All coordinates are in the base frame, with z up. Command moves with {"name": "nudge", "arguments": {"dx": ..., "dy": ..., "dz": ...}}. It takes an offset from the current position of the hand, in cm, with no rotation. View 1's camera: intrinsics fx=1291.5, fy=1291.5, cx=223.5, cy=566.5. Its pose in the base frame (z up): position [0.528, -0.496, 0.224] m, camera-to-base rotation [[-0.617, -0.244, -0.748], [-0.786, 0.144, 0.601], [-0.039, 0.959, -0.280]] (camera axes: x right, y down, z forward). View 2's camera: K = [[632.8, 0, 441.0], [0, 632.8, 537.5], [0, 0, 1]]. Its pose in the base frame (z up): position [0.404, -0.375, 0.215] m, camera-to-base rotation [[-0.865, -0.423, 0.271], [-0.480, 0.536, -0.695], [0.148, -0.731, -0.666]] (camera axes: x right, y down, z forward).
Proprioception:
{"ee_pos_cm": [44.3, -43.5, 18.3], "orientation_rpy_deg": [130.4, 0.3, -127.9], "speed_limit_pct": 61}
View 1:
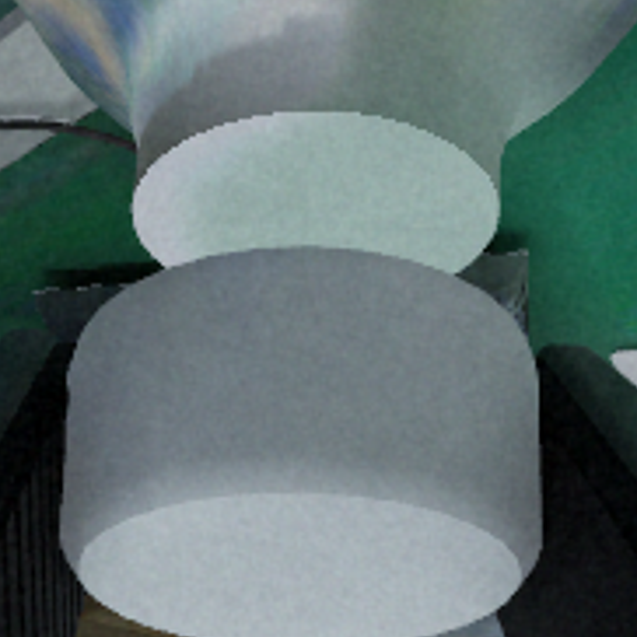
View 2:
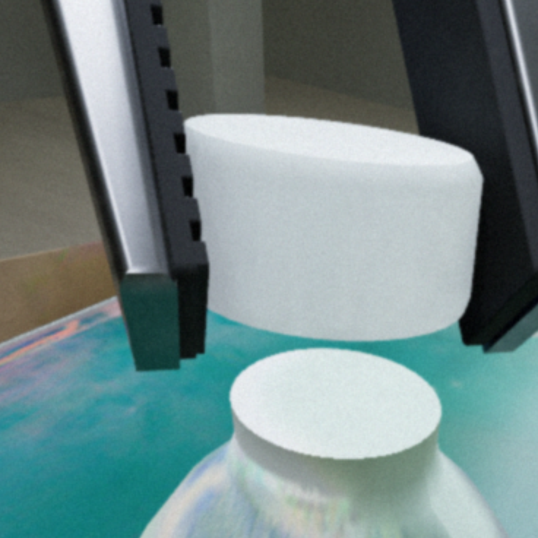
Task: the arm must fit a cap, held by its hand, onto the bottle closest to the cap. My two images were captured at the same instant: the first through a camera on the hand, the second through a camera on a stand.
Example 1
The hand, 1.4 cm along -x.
{"name": "nudge", "arguments": {"dx": -1.4, "dy": 0.0, "dz": 0.0}}
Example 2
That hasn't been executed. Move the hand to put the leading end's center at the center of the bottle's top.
{"name": "nudge", "arguments": {"dx": -0.2, "dy": 0.1, "dz": -1.5}}
